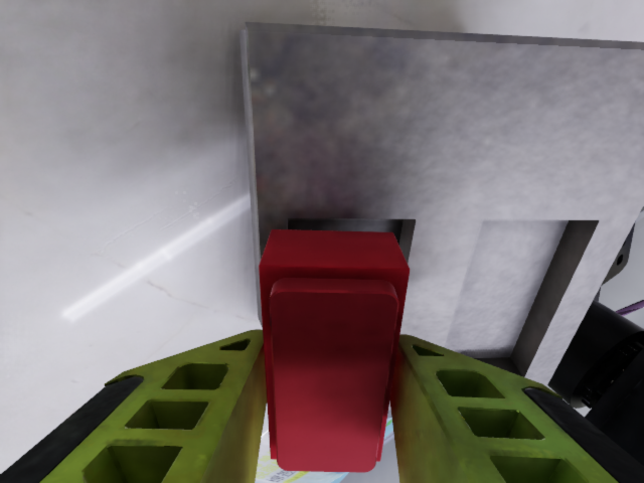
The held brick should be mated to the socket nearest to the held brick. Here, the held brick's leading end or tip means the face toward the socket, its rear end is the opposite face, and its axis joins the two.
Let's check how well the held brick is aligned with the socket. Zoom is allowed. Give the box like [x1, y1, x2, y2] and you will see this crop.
[150, 133, 500, 483]
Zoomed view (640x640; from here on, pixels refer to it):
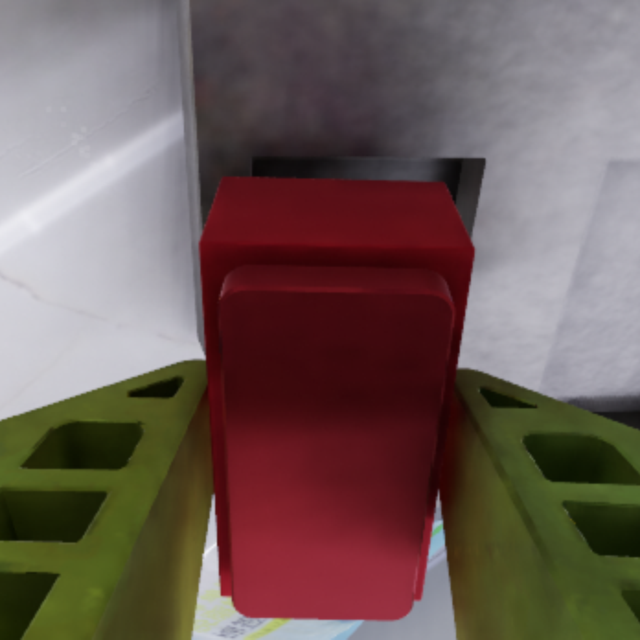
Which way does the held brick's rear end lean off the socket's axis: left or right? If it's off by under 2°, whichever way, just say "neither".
Left
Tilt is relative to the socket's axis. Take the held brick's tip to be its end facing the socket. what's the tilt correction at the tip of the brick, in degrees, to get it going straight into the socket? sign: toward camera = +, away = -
+5°
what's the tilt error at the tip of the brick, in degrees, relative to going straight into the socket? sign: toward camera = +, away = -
-5°
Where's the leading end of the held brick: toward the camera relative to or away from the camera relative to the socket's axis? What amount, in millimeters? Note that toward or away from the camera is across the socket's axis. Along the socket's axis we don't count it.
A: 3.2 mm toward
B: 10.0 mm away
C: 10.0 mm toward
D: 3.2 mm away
A
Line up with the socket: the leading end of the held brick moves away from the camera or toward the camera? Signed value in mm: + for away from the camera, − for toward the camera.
+3.2
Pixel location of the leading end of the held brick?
(326, 358)
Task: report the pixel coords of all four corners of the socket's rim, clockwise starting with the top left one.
(250, 156), (486, 157), (429, 456), (253, 462)
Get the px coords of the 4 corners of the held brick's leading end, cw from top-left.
(221, 175), (445, 181), (406, 497), (234, 494)
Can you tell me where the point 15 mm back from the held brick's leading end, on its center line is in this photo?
(327, 427)
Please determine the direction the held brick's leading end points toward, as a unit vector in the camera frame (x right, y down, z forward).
[0.00, -0.43, 0.90]
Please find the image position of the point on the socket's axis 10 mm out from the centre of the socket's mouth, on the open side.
(361, 371)
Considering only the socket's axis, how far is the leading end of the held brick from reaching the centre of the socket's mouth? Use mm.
9.1 mm
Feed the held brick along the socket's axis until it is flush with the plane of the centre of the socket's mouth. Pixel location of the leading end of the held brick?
(321, 321)
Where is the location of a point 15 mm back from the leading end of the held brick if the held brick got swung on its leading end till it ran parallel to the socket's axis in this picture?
(335, 432)
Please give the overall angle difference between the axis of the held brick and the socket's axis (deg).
6
